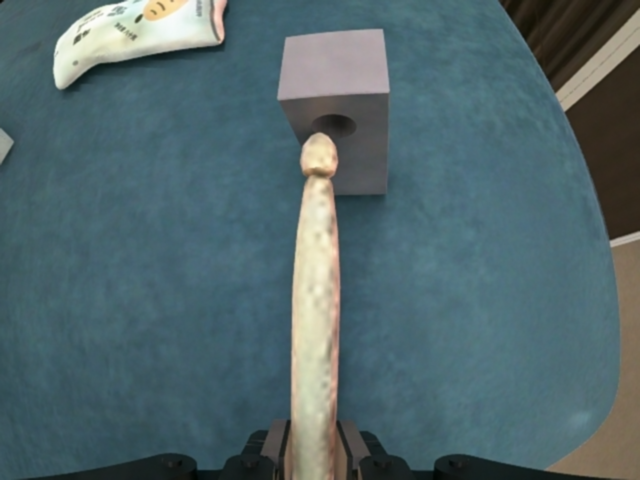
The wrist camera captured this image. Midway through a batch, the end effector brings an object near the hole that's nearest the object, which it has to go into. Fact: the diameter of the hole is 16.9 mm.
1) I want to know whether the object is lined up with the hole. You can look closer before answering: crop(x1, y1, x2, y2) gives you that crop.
crop(190, 90, 410, 310)
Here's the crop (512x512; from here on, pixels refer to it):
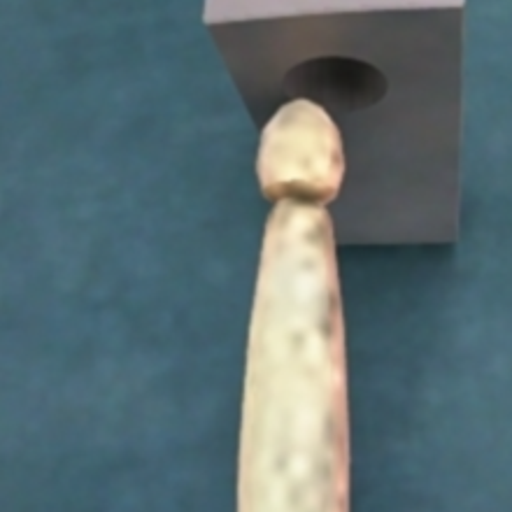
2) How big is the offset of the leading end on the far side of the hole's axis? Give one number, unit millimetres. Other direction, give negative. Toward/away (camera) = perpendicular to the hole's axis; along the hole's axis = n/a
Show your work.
Leading end at x=301, y=101, hole at x=334, y=86
Gap along the axis ≈ 1.4 mm
Pushed straight in, it lands at x=302, y=95
Its miss has a component of 10.0 px farther from the camera
Scale that way ≈ 3.25 px/mm
Offset = 10.0 / 3.25 = 3.1 mm
So: 3.1
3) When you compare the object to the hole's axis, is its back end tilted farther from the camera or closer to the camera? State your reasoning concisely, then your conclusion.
If it were straight, the object would be seen about 59° from end-on
It's seen about 63° from end-on
Its back end leans 63 - 59 = 4° farther from the camera, so its leading end points closer to the camera
So: farther
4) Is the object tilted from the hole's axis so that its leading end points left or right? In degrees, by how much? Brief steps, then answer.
Leading end at x=301, y=101
50 mm back along its center line: x=294, y=413
If it were straight, that would be at x=289, y=410
The difference has a component of 5.3 px right
At about 6.91 px/mm, that's 5.3 / 6.91 = 0.8 mm
Its back end leans asin(0.8 / 50) = 1° that way, so its leading end points left
So: left, 1 deg
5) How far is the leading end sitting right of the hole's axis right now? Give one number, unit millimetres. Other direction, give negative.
-5.2
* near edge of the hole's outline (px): x=337, y=56
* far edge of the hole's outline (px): x=333, y=112
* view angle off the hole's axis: 57 deg
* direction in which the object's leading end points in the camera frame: [0.02, -0.99, 0.14]
